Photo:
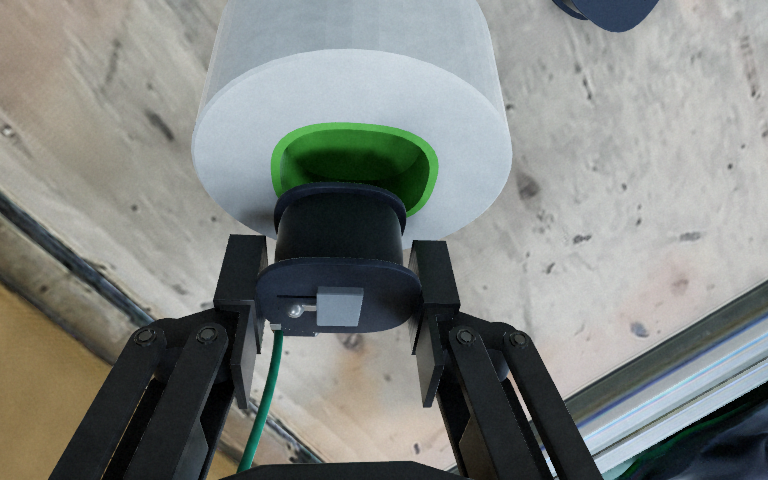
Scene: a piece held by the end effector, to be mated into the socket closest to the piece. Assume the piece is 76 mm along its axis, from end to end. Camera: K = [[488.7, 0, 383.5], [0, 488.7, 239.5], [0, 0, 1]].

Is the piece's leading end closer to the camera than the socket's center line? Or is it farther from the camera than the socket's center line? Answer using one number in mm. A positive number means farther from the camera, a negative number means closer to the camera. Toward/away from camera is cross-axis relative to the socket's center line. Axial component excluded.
12
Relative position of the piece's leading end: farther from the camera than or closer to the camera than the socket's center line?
Farther
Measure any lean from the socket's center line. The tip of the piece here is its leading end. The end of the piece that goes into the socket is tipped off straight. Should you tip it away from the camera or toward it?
toward
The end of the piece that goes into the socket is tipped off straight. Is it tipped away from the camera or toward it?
away
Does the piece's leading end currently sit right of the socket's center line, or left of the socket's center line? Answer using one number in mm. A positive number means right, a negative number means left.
-3
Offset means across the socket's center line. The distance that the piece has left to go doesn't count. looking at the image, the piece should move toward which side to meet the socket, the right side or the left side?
the right side
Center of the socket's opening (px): [354, 181]
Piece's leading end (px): [340, 222]
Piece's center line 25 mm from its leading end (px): [338, 318]
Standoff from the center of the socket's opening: 3 mm
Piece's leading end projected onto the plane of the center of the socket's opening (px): [340, 211]
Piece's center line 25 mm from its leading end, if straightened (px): [337, 320]
